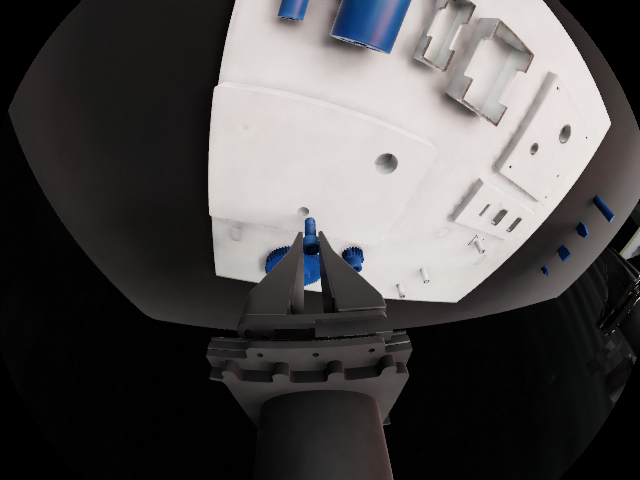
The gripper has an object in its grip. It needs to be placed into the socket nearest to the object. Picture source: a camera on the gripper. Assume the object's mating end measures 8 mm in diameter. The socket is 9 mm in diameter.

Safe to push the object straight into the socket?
No. Move the object 5.4 mm left and 1.4 mm towards the camera. Then slide it straight in.
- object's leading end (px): [310, 221]
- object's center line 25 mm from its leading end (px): [310, 246]
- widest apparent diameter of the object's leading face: 11 px
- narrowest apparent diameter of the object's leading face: 8 px
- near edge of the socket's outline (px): [303, 207]
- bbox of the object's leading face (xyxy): [304, 217, 315, 225]
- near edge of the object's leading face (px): [310, 217]
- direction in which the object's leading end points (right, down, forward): [-0.05, -0.72, 0.69]
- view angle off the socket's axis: 40°
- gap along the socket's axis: 9.2 mm
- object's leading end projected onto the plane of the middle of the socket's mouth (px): [310, 213]
